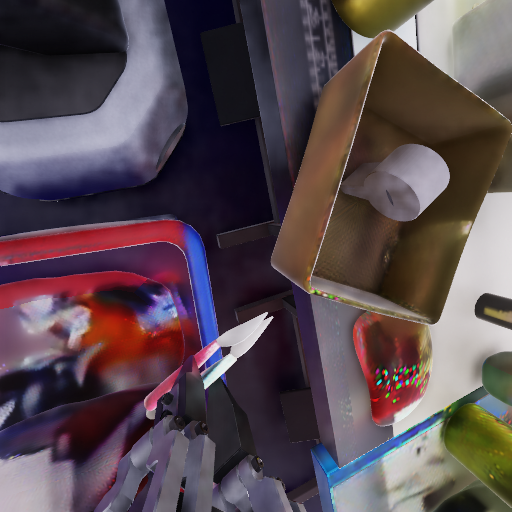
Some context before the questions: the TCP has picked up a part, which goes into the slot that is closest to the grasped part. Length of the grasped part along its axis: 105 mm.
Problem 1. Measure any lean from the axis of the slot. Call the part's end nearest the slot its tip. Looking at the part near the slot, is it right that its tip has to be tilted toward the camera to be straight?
No

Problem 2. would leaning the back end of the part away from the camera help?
no

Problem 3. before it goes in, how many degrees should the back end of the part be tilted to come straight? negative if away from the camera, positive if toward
+15°

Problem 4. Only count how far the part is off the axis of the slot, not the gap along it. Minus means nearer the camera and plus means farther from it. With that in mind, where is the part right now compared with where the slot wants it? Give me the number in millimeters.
+4.6 mm
